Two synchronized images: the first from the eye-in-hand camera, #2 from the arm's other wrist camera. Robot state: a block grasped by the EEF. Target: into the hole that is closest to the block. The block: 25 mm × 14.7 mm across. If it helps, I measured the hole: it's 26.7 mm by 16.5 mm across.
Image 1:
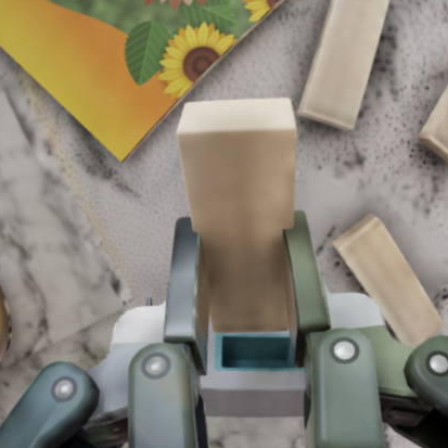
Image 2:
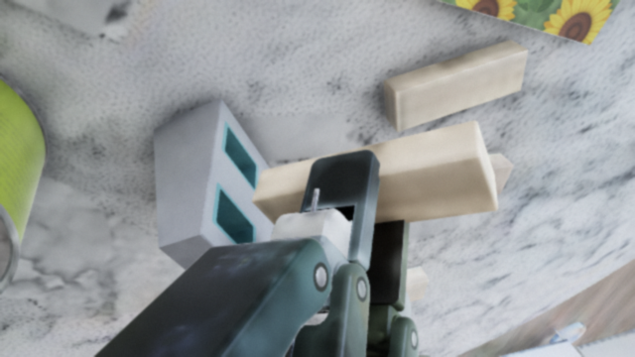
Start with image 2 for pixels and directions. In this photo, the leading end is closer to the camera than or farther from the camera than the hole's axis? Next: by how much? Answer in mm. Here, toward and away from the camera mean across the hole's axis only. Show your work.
Image 2: leading end at [274, 205], hole at [236, 224]
Image 1: leading end at [250, 315], hole at [257, 352]
Let g be the gap along the axis, d the offset away from image 2's camera, and s the offset downward in image 2
s ≈ -2.4 mm
In image 2 it looks 15.3 mm out along the axis: 0.91 g + 0.42 d = 15.3
In image 1 it looks -3.9 mm across the axis (right is positive): 0.63 d + 0.77 s = -3.9
Solving: g = 18.3 mm, d = -3.3 mm
Final answer: 3.3 mm closer

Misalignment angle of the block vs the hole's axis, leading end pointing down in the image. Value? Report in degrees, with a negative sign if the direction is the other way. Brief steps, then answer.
Leading end at [274, 205]
50 mm back along its center line: [403, 181]
If it were straight, that would be at [405, 163]
The difference has a component of 16.6 px down in the image
At about 3.01 px/mm, that's 16.6 / 3.01 = 5.5 mm
Its back end leans asin(5.5 / 50) = 6° that way, so its leading end points up in the image
Final answer: -6

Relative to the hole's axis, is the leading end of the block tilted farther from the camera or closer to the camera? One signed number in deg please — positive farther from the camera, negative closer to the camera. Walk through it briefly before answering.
If it were straight, the block would be seen about 71° from end-on
It's seen about 56° from end-on
Its back end leans 71 - 56 = 15° closer to the camera, so its leading end points farther from the camera
Final answer: 15

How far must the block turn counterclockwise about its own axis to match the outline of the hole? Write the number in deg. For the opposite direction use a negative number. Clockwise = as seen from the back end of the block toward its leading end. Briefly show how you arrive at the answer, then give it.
Across its leading end, its midline runs from [269, 222] to [279, 190]
Matched to the hole, that would run from [270, 222] to [279, 190]
So it's rolled about 2° clockwise
Final answer: 2

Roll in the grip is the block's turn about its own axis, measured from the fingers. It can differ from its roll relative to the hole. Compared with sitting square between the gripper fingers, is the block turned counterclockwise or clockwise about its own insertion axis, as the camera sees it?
Clockwise
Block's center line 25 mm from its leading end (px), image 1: [247, 267]
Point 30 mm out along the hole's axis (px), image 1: [264, 287]
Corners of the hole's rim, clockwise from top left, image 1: [222, 336], [290, 337], [296, 368], [221, 367]
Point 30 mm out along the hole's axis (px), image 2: [307, 202]
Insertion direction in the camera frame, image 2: [-0.93, 0.31, 0.22]
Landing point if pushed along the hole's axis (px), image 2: [231, 219]
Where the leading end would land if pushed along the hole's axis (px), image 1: [247, 352]
